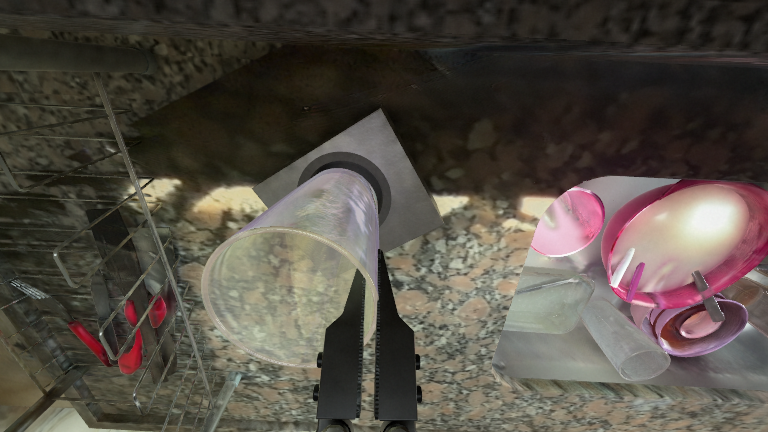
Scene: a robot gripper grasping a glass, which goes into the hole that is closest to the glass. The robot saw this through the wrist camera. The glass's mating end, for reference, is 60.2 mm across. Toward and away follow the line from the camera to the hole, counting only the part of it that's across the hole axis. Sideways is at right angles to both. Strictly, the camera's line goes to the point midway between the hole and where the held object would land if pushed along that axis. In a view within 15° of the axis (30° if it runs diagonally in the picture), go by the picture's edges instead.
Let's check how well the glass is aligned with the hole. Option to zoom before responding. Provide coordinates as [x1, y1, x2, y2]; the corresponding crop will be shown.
[180, 110, 470, 400]
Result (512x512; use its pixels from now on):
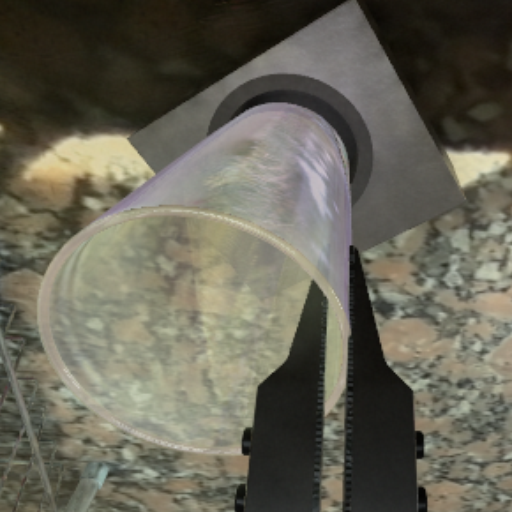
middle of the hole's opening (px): [289, 156]
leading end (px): [284, 164]
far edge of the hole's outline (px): [267, 211]
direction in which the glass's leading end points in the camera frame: [0.03, -0.40, 0.91]
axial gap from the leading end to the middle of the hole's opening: 1.4 cm
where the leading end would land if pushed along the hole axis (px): [289, 152]
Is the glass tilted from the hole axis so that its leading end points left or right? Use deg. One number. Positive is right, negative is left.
1
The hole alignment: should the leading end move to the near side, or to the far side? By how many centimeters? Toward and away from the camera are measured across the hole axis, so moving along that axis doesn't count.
0.2 cm to the far side
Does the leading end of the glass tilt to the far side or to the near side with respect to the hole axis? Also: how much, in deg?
1° to the far side
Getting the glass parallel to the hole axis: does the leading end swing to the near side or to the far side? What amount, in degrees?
1° to the near side
